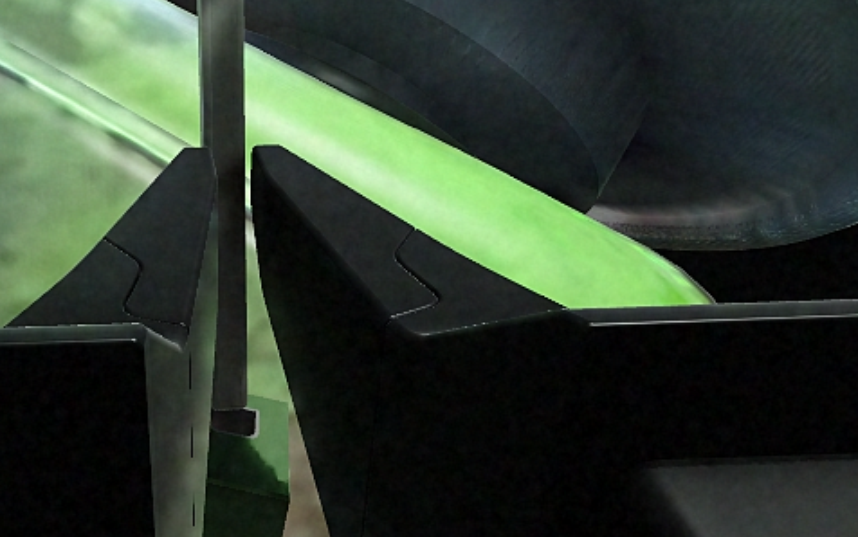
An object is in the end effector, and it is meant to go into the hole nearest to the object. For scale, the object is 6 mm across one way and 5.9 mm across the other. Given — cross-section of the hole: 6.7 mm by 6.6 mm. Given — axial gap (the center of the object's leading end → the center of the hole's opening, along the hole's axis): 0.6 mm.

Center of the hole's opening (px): x=233, y=419
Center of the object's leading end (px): x=227, y=401
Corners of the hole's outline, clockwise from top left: x=214, y=402, x=256, y=411, x=254, y=437, x=210, y=428
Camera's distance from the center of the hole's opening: 12.6 cm
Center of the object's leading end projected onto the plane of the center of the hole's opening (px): x=227, y=404
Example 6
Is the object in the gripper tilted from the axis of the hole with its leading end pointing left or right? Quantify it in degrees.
Right, 9.8 degrees
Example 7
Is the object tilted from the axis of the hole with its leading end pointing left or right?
Right
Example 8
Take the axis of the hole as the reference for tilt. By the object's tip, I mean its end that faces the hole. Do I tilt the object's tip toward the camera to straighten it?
Yes.
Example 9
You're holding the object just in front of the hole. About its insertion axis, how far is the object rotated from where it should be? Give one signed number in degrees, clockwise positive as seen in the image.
-11.9°
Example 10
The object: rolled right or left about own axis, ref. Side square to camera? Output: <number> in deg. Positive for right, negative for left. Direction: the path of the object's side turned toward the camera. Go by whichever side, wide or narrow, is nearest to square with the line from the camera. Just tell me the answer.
+7.3
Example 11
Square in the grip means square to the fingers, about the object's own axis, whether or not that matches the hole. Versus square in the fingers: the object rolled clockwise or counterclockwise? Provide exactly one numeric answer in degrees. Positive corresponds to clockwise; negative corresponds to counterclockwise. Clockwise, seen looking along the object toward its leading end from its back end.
-3.1
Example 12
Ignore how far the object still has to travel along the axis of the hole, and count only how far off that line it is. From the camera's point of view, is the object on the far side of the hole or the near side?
The far side
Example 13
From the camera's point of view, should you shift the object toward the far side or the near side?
The near side
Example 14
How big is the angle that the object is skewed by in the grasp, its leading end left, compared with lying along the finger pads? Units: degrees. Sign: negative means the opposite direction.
0.0
